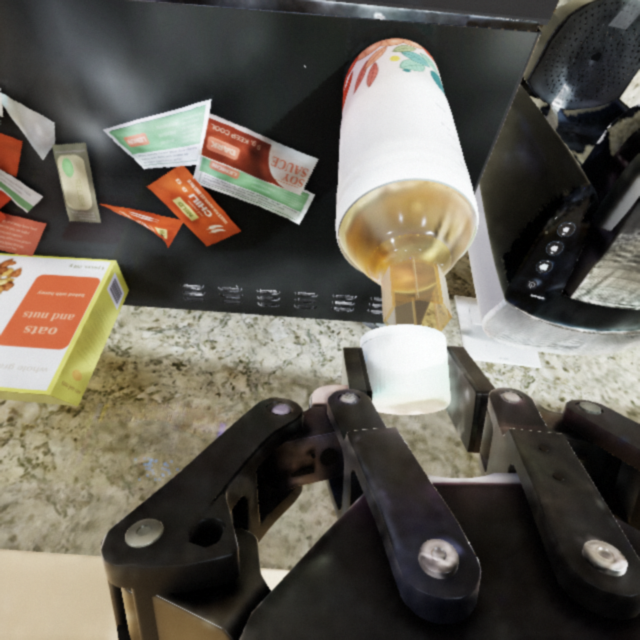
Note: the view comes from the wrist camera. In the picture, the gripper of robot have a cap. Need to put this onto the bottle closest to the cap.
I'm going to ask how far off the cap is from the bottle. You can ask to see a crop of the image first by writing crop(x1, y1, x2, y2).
crop(320, 230, 530, 440)
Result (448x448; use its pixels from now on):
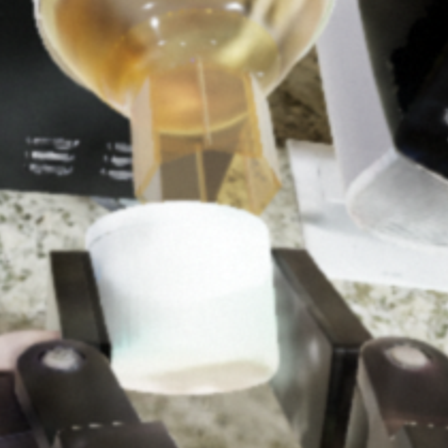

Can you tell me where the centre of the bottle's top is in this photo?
[207, 191]

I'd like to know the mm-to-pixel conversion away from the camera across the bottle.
3.3

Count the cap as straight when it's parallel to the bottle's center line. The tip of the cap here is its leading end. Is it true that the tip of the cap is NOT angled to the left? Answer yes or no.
yes

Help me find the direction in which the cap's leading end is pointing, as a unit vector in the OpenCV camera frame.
[0.05, -0.91, 0.42]

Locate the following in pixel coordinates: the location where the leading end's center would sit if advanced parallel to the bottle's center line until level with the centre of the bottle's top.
[170, 181]

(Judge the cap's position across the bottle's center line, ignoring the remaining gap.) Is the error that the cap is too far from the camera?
No

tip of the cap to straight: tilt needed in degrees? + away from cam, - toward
+13°

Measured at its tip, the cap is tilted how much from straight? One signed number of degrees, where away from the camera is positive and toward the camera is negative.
-13°

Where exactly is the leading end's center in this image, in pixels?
[175, 236]

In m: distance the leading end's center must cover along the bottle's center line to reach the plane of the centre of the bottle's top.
0.0124 m
